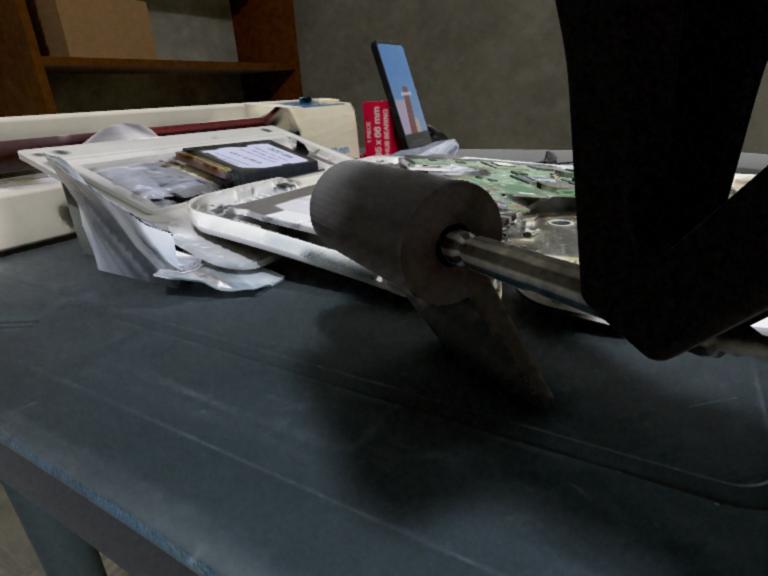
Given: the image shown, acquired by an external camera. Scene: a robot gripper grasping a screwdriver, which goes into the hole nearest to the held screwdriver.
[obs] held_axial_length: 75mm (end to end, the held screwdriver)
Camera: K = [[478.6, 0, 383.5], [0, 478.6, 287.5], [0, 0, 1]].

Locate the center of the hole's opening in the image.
[454, 245]
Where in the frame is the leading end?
[453, 245]
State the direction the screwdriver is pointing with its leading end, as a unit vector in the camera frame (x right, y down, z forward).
[-0.42, -0.26, 0.87]
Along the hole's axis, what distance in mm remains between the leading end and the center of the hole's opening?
0.4 mm
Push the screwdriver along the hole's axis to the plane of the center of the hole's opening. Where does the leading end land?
[452, 245]
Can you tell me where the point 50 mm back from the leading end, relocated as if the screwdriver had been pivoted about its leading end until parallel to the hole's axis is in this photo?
[658, 323]
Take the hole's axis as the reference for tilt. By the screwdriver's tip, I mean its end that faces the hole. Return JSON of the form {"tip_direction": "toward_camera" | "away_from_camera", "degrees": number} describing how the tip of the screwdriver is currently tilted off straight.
{"tip_direction": "away_from_camera", "degrees": 5}
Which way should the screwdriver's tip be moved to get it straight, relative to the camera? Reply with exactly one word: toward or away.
toward
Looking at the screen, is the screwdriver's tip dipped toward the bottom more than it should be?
Yes
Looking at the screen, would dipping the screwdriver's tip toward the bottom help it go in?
No
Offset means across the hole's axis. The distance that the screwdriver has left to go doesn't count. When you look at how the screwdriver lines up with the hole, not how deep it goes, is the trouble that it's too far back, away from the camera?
No
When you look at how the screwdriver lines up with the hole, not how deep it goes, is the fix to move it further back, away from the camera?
Yes
